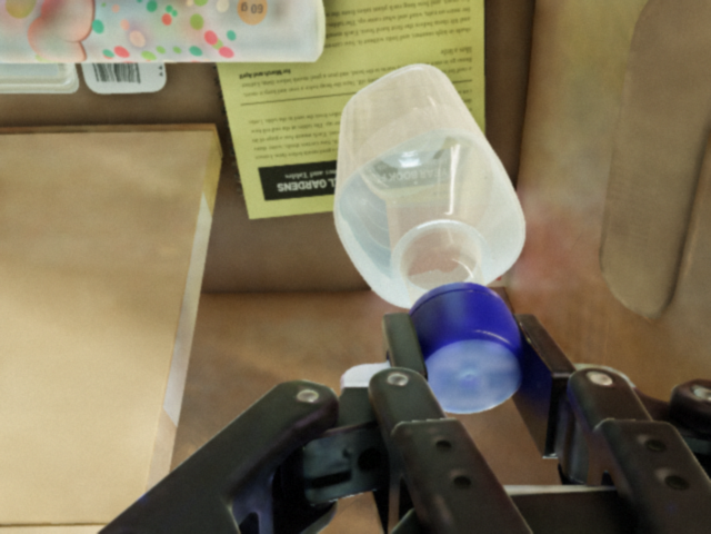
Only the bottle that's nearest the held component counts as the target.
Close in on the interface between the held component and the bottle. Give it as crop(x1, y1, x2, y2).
crop(340, 240, 540, 440)
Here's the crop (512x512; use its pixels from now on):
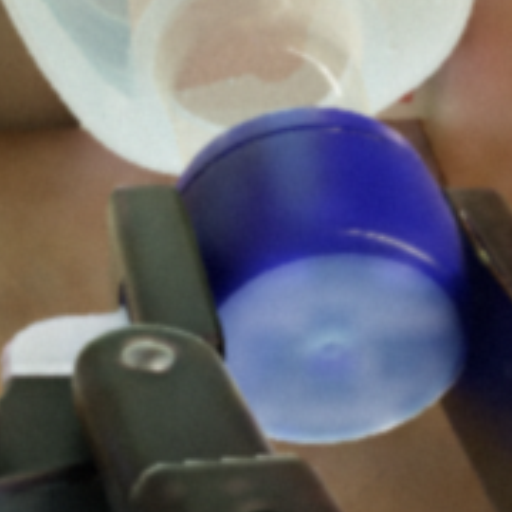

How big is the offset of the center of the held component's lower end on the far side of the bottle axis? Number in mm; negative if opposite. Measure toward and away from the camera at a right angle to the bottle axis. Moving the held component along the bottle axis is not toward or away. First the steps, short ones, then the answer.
Leading end at x=298, y=207, bottle at x=278, y=144
Gap along the axis ≈ 13.4 mm
Pushed straight on, it lands at x=282, y=142
Its miss has a component of 0.6 px closer to the camera
Scale that way ≈ 7.27 px/mm
Offset = 0.6 / 7.27 = 0.1 mm
Answer: -0.1

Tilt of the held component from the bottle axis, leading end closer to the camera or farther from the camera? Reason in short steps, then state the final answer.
If it were straight, the held component would be seen about 35° from end-on
It's seen about 41° from end-on
Its rear end leans 41 - 35 = 6° farther from the camera, so its leading end points closer to the camera
Answer: Closer
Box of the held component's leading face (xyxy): [168, 102, 431, 303]
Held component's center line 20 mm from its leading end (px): x=328, y=339
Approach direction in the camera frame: [0.00, -0.48, 0.88]
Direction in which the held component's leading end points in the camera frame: [-0.01, -0.58, 0.82]
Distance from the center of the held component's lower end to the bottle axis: 0.5 mm
